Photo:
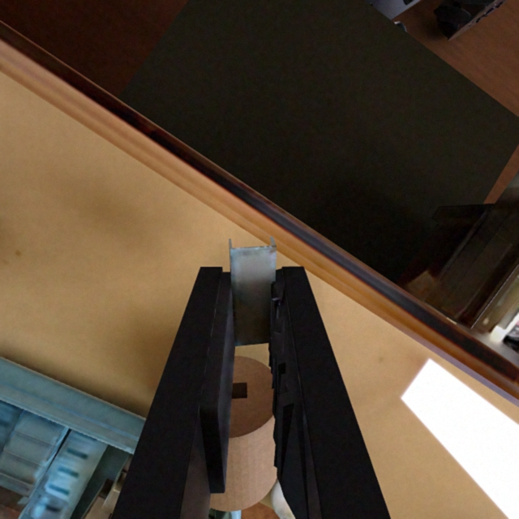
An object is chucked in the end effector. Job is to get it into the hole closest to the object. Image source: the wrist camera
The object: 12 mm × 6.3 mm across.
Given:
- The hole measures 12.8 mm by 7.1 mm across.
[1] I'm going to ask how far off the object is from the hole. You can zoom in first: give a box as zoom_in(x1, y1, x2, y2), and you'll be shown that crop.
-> zoom_in(160, 150, 450, 440)
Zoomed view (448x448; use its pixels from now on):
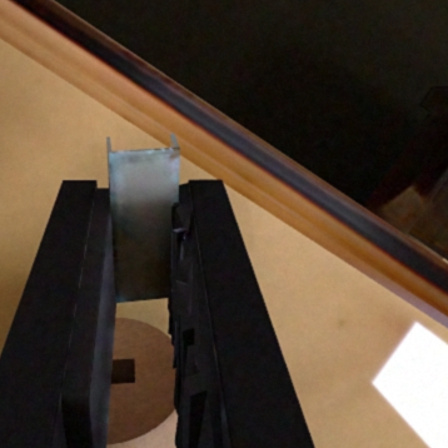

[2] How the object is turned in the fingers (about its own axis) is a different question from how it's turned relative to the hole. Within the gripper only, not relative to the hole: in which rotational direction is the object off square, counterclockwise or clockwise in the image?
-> Counterclockwise

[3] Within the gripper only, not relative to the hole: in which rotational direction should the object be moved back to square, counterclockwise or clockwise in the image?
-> Clockwise

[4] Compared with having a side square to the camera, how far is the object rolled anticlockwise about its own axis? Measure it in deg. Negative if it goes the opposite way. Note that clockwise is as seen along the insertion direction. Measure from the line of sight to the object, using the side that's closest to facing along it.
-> 7

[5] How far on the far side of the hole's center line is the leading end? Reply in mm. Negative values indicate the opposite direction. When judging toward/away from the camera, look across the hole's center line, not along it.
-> -2.7

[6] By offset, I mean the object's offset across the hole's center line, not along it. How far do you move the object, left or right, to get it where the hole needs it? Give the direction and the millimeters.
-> 8.6 mm left

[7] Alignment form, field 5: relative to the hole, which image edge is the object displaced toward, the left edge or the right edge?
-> Right edge

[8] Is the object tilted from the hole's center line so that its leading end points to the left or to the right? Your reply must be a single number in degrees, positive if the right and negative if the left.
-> 0

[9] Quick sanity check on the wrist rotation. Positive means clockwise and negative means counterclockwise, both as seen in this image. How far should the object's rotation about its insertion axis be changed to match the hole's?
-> 4°

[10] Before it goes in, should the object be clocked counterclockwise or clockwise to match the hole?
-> clockwise

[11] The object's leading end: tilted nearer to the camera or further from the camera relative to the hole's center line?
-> further

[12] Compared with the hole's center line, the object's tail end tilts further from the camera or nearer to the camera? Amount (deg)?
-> nearer, 4 deg

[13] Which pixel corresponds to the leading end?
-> (143, 289)

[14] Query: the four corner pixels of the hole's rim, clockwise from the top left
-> (79, 361), (134, 358), (135, 382), (77, 386)

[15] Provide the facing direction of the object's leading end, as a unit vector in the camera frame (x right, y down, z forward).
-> [0.00, 0.88, 0.48]

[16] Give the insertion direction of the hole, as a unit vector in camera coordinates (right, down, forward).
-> [0.01, 0.91, 0.41]

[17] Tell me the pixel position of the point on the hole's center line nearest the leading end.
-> (101, 283)

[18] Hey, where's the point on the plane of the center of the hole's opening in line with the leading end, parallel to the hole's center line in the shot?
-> (145, 378)
